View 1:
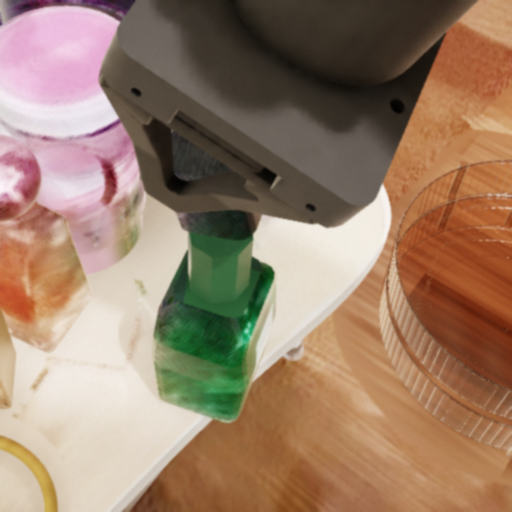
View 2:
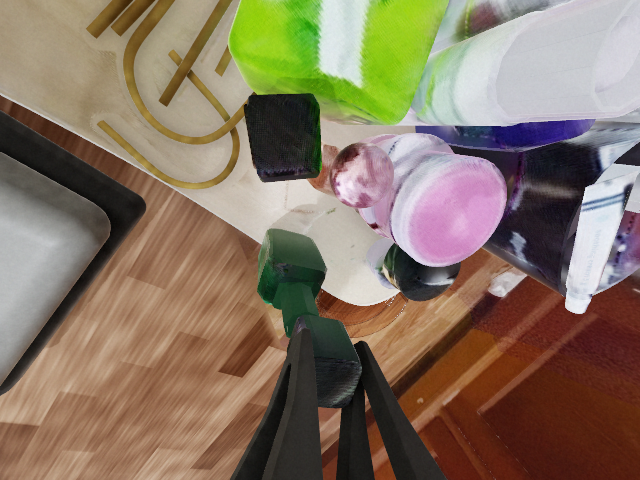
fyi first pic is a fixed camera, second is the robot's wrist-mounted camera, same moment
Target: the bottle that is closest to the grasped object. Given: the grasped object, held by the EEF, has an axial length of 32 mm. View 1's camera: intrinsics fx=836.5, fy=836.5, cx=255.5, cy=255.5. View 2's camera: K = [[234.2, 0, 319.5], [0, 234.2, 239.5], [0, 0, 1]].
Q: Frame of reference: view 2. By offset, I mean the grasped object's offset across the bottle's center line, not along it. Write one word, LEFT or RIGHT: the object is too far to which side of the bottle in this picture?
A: RIGHT
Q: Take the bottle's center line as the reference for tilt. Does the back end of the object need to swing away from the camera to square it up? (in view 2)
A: Yes
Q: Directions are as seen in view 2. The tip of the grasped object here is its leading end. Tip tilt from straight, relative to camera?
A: 13.1° away from the camera.
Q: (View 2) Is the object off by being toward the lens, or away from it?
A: Away from the lens, 2.6 mm.
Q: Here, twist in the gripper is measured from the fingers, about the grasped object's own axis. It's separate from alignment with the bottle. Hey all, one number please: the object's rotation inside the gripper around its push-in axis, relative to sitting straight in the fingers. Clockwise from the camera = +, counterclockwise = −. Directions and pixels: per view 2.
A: -4.7°
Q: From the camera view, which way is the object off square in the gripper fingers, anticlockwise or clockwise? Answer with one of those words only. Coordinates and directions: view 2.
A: anticlockwise
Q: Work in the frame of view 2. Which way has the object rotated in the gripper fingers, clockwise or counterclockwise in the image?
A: Counterclockwise
